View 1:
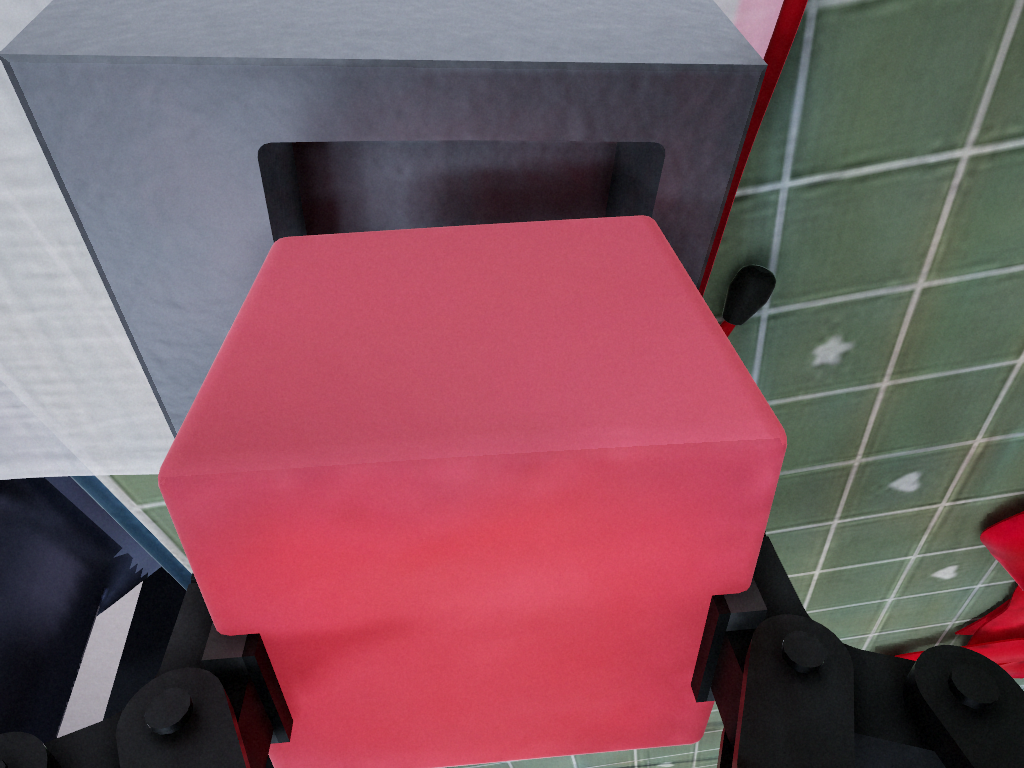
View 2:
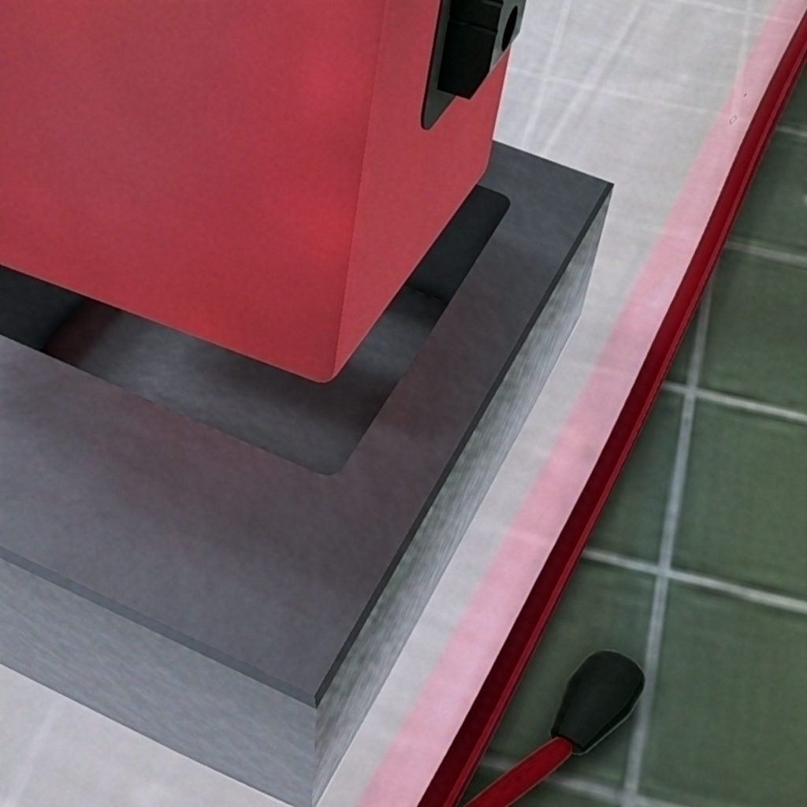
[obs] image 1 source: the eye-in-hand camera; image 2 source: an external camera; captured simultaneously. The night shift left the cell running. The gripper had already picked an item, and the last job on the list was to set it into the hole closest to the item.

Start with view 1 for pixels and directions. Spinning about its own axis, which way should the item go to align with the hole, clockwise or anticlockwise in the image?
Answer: It should go clockwise.

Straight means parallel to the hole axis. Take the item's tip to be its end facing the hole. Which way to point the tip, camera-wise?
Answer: Toward the camera.

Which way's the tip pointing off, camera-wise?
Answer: Away from the camera.

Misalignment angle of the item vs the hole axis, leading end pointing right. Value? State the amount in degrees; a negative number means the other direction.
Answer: +0.1

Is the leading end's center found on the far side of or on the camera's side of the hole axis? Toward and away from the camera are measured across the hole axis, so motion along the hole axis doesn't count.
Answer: far side
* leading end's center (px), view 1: (471, 373)
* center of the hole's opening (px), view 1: (464, 299)
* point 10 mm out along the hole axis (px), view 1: (466, 329)
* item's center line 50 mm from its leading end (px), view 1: (484, 554)
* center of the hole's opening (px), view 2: (241, 248)
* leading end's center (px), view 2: (222, 204)
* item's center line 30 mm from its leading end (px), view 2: (231, 43)
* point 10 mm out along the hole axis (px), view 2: (239, 208)
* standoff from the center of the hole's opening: 17 mm
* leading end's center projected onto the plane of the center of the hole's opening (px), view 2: (225, 273)
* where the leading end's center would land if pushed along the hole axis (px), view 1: (467, 321)
